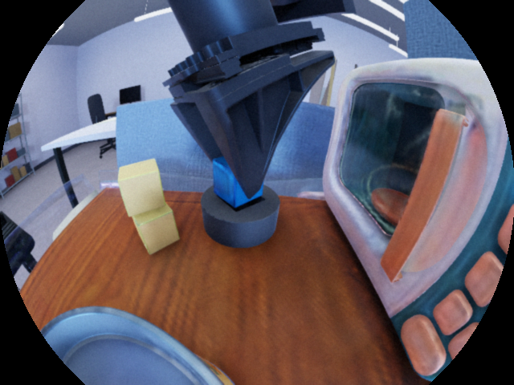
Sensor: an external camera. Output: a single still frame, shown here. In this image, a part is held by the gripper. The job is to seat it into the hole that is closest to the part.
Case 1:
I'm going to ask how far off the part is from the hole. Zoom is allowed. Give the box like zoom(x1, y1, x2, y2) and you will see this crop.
zoom(190, 150, 290, 250)
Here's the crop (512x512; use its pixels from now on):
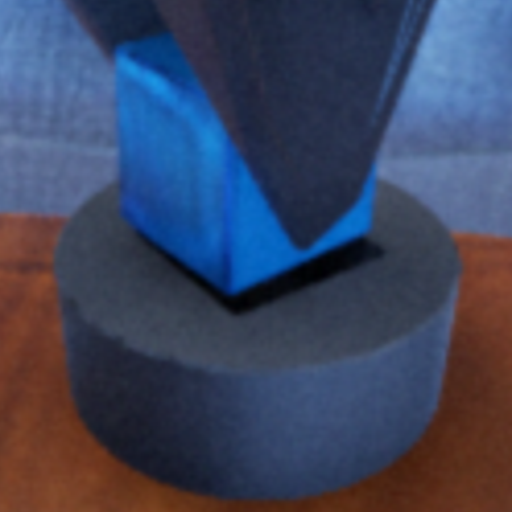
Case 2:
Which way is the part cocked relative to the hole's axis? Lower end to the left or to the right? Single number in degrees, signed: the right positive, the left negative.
0
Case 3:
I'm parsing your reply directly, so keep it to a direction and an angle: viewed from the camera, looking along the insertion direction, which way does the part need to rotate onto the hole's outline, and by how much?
clockwise 4°
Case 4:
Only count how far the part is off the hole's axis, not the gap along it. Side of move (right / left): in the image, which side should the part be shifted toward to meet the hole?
Right
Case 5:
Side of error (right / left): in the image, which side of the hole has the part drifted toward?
Left
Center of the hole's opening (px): (258, 240)
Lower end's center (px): (244, 225)
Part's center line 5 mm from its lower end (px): (244, 198)
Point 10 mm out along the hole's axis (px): (259, 186)
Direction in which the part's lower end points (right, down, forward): [-0.07, 0.86, 0.50]
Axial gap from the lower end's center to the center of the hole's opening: 2.6 mm
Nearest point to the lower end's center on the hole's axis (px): (258, 226)
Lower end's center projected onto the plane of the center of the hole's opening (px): (243, 239)
